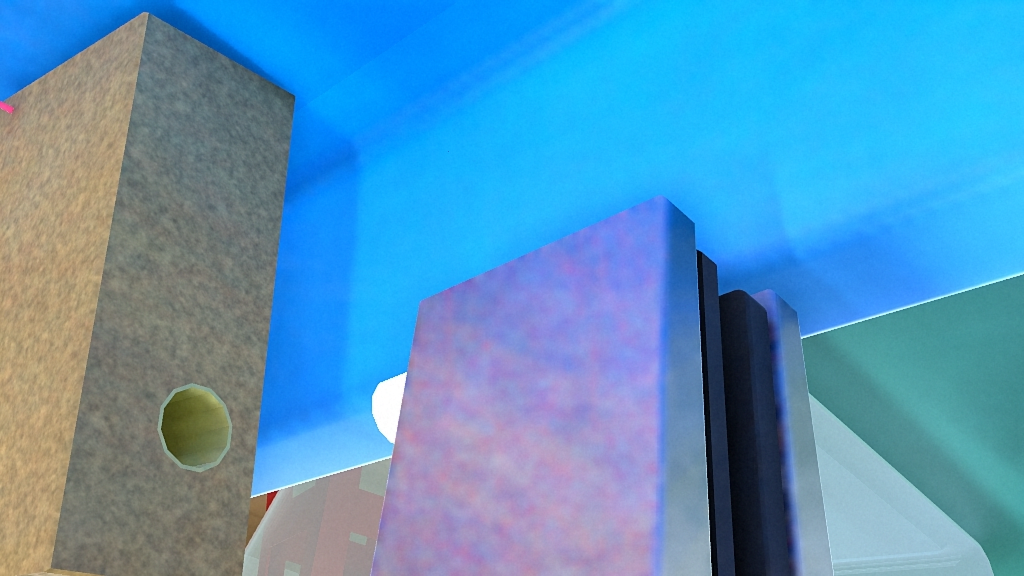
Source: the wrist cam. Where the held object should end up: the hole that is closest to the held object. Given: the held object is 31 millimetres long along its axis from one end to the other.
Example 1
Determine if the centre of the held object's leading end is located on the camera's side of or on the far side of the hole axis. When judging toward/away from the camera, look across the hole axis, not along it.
Far side
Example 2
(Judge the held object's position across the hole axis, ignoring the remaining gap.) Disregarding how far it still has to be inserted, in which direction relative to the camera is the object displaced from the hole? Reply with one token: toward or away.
away
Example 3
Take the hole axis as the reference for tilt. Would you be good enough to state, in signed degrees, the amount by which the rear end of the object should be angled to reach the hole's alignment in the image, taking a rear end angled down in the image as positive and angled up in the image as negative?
+6°
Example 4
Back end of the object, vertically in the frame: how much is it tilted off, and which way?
6°, up
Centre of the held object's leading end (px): [397, 412]
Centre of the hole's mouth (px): [196, 427]
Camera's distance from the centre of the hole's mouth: 11.6 cm
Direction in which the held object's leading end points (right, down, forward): [-0.76, 0.32, 0.56]
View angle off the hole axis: 37°
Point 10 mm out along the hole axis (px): [259, 411]
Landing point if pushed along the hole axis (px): [236, 447]
